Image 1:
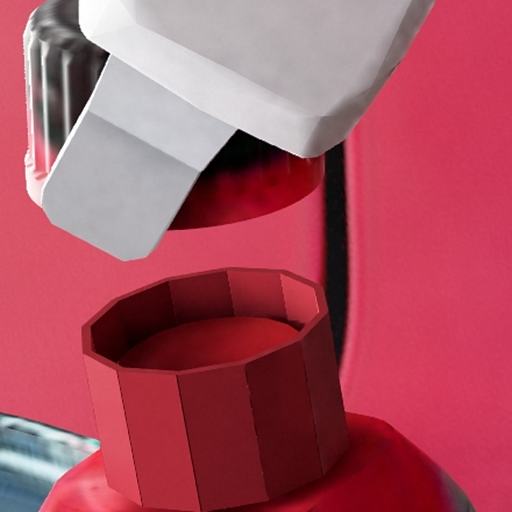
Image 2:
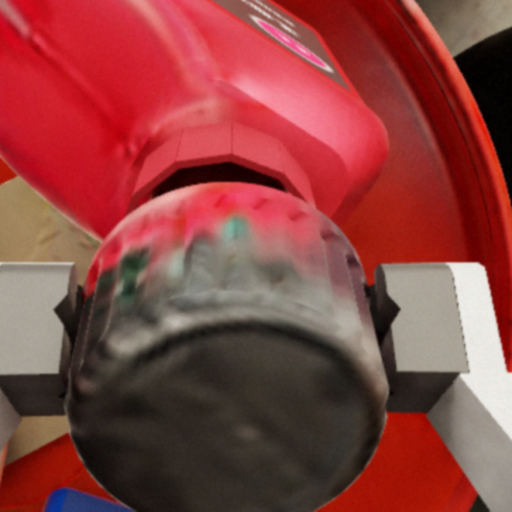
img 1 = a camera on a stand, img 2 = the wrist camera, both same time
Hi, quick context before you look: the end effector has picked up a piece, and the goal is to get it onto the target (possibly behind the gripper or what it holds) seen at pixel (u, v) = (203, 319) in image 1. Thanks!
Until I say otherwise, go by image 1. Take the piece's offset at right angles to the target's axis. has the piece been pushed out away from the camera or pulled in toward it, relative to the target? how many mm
pushed out away from the camera, 1.6 mm
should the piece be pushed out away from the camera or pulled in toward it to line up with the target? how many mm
pulled in toward the camera, 1.6 mm
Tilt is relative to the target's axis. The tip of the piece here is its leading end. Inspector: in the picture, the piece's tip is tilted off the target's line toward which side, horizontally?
Left
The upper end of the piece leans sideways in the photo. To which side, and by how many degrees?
Right, 6°
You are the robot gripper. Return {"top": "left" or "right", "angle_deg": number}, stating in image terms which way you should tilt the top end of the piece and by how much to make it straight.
{"top": "left", "angle_deg": 6}
